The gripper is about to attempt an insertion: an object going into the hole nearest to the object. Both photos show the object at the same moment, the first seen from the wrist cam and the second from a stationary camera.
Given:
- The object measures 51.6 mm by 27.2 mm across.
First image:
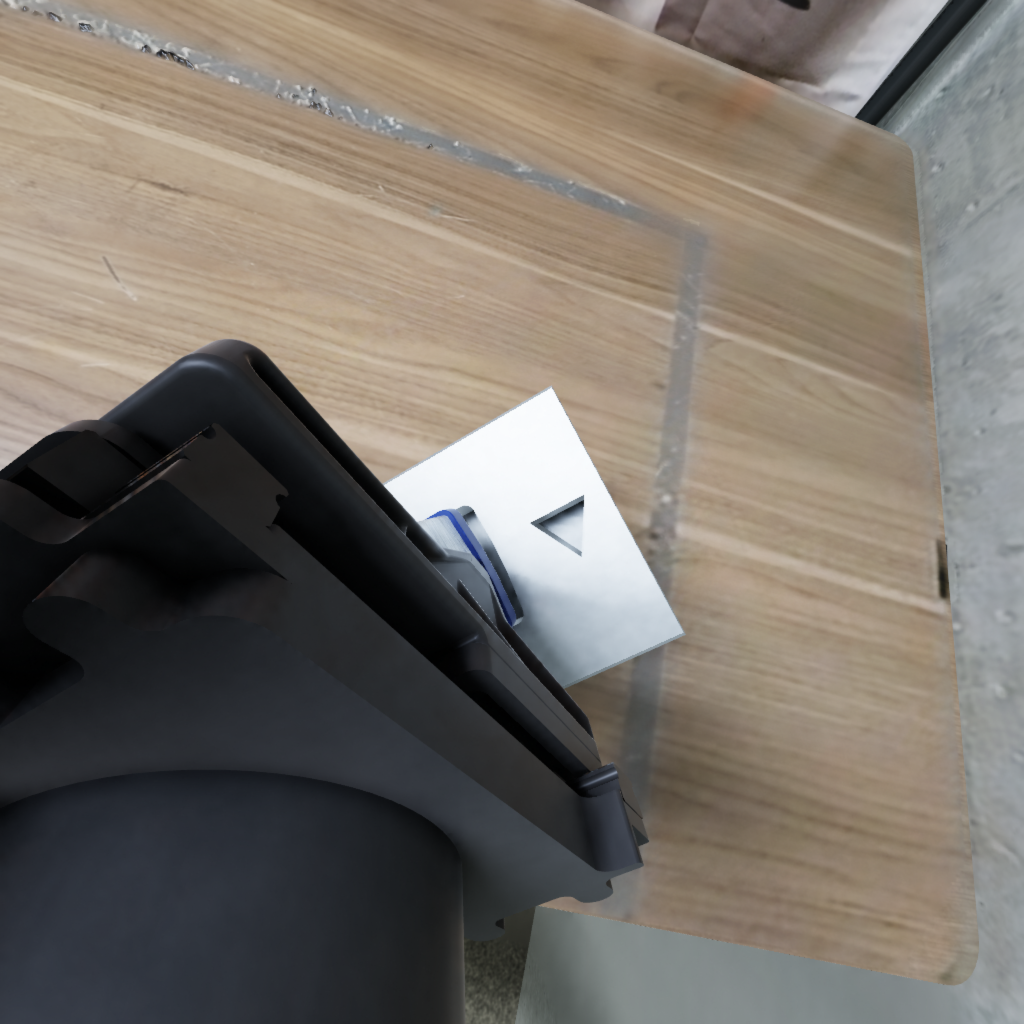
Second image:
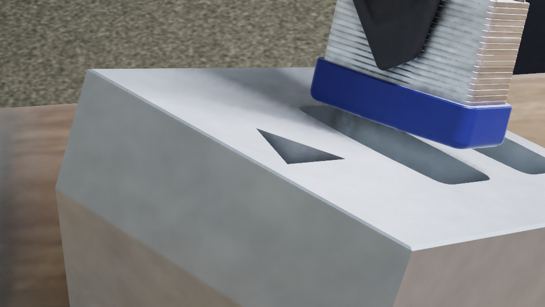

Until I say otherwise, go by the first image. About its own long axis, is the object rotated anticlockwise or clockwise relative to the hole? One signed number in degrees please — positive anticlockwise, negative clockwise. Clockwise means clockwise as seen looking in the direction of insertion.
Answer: 1
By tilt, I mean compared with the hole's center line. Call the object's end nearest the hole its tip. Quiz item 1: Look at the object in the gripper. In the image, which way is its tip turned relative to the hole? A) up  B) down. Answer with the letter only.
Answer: A
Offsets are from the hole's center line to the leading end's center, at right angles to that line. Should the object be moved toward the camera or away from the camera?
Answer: toward the camera
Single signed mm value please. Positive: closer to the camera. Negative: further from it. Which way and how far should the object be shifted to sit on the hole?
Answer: 1.7
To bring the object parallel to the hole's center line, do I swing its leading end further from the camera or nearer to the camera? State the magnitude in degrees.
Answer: 1 deg nearer
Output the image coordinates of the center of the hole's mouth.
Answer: (470, 573)
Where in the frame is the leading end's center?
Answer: (462, 576)
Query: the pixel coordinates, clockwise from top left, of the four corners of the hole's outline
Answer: (415, 531), (472, 500), (530, 618), (469, 647)
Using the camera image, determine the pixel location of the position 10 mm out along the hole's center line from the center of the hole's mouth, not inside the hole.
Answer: (462, 576)
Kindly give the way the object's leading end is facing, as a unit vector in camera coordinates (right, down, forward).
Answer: [0.17, -0.07, 0.98]
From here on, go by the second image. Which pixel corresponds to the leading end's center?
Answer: (403, 122)
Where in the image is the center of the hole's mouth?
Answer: (393, 142)
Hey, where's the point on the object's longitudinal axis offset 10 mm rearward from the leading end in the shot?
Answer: (412, 86)
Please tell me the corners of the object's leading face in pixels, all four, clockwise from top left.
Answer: (300, 97), (355, 96), (508, 147), (458, 152)
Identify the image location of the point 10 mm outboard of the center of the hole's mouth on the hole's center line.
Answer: (404, 108)
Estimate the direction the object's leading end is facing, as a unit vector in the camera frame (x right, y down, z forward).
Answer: [-0.20, 0.96, 0.21]
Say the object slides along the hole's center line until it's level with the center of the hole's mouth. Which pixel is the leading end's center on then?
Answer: (397, 142)
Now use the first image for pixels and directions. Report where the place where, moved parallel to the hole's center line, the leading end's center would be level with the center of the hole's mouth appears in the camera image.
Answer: (467, 575)
